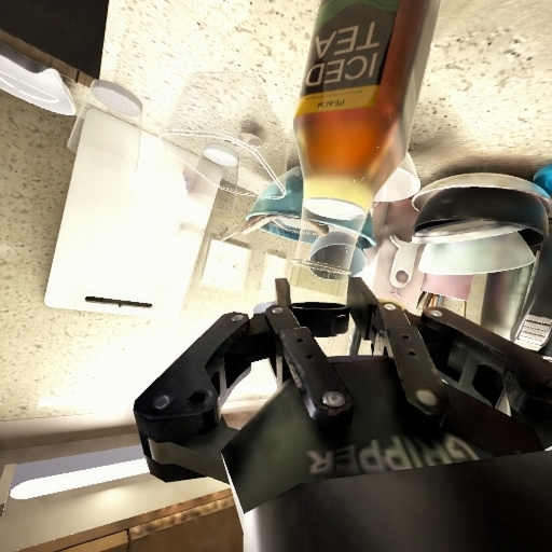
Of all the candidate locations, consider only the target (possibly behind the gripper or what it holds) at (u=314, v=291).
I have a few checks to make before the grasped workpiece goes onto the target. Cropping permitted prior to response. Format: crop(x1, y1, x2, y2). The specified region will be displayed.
crop(260, 250, 370, 360)
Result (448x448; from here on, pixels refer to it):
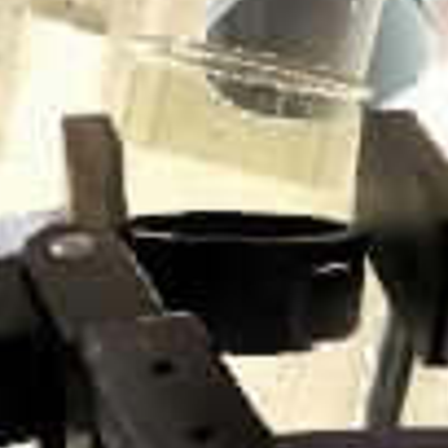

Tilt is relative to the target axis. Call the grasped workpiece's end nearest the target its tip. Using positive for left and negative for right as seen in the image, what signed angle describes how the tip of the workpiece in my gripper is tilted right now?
12°

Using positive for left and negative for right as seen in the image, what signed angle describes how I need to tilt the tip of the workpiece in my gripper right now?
-12°

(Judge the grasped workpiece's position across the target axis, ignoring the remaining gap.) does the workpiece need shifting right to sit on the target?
no

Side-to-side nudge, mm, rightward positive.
-3 mm

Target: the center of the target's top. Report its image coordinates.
(224,166)

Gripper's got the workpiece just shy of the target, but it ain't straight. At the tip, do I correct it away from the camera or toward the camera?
Away

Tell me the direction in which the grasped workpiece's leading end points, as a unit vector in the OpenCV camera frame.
[0.01, -1.00, -0.01]

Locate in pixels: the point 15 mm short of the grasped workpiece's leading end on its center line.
(232,323)

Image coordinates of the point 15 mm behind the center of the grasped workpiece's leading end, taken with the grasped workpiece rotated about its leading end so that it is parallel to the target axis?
(211,321)
